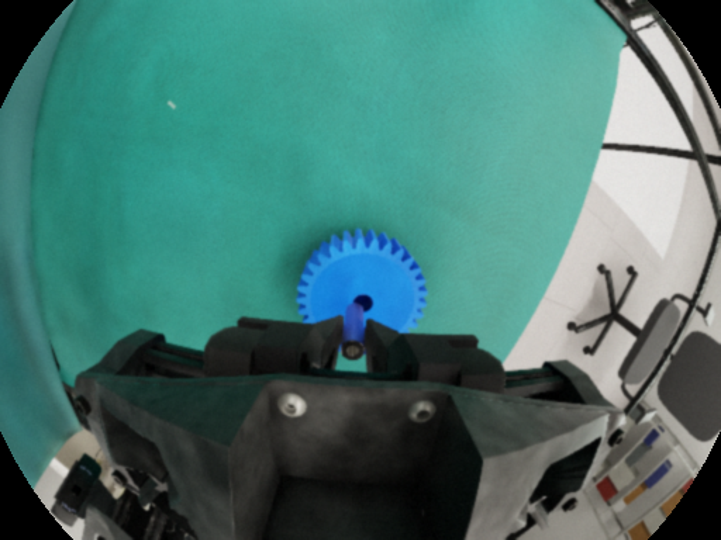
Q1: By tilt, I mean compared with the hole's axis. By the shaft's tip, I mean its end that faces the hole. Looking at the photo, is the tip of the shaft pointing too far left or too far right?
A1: It's pointing too far right.
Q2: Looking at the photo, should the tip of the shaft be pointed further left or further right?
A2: It should be pointed further left.
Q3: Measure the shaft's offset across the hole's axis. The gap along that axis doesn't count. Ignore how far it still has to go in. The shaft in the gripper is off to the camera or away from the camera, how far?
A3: To the camera, 2.7 mm.
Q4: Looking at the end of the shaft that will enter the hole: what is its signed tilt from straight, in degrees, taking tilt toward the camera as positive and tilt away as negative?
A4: -8°
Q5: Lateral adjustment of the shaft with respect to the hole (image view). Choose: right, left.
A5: Right
